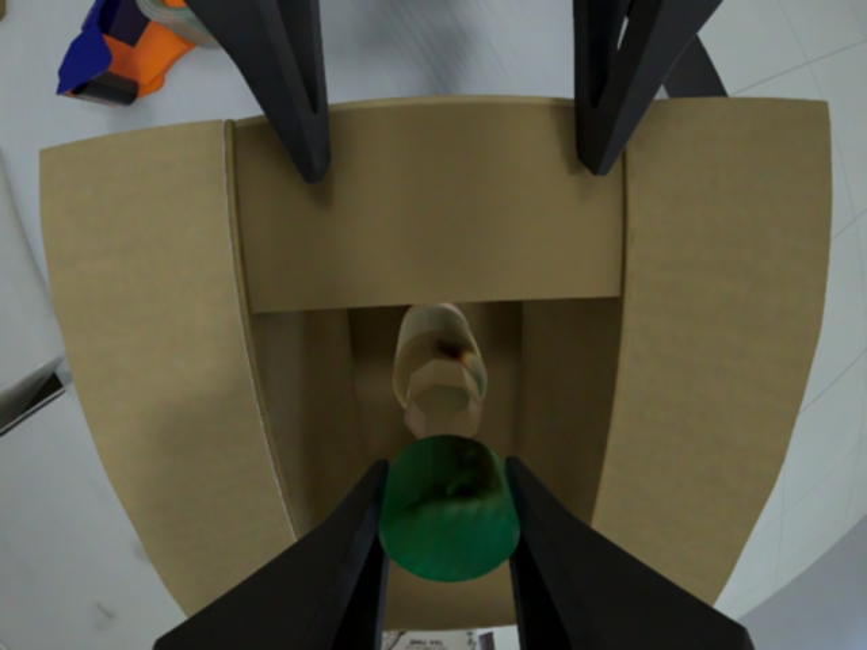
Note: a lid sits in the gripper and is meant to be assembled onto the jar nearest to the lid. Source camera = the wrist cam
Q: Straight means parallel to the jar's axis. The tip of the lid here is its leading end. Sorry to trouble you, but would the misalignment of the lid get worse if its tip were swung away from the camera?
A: Yes
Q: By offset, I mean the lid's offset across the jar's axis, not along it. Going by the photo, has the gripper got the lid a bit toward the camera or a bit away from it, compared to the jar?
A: A bit away from the camera, 3 mm.
